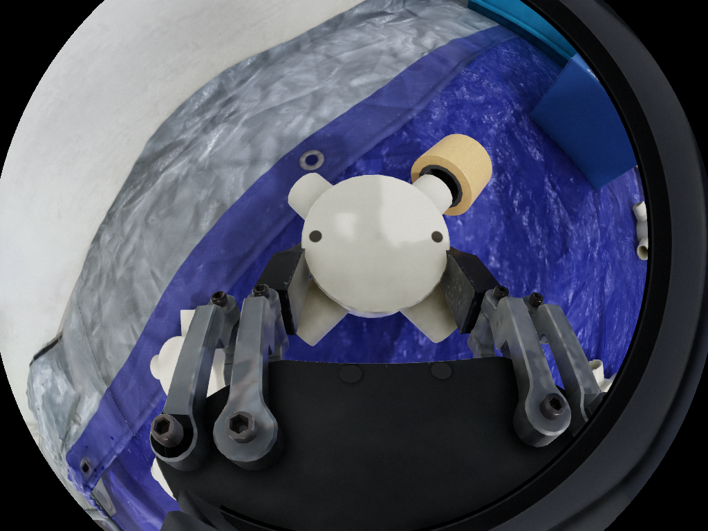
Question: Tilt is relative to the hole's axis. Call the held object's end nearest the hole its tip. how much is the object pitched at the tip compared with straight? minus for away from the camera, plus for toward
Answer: +7°
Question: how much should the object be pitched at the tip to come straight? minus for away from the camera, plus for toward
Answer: -7°
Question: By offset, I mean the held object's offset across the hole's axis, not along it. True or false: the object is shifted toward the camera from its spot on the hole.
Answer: True
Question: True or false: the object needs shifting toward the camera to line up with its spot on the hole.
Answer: False
